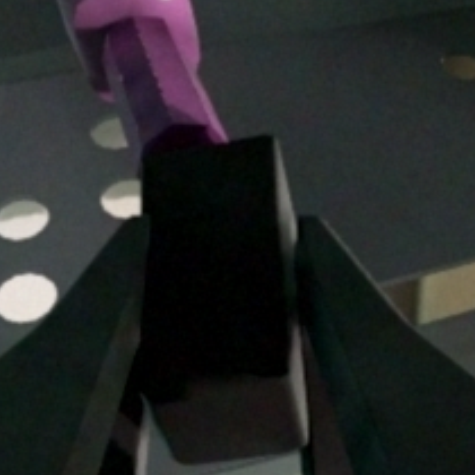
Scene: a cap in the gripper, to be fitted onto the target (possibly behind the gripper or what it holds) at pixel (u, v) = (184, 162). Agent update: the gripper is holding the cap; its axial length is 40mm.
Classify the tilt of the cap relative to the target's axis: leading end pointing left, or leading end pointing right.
right
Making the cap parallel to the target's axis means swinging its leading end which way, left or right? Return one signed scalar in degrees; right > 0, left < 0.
-14
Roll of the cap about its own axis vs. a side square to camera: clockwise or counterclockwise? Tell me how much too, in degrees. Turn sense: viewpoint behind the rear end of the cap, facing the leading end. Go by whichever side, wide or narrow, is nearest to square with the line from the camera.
counterclockwise, 11°
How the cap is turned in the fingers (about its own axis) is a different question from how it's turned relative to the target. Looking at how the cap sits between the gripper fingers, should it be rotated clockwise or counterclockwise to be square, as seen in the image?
Clockwise
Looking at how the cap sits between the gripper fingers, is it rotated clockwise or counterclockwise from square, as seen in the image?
Counterclockwise
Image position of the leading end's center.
(220, 197)
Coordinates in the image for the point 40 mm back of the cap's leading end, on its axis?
(226, 426)
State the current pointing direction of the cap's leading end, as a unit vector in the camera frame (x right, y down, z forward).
[-0.02, -0.56, 0.83]
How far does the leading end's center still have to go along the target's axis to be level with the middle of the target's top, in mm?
10.2 mm
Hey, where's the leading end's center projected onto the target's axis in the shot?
(199, 202)
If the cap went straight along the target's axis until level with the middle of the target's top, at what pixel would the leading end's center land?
(203, 158)
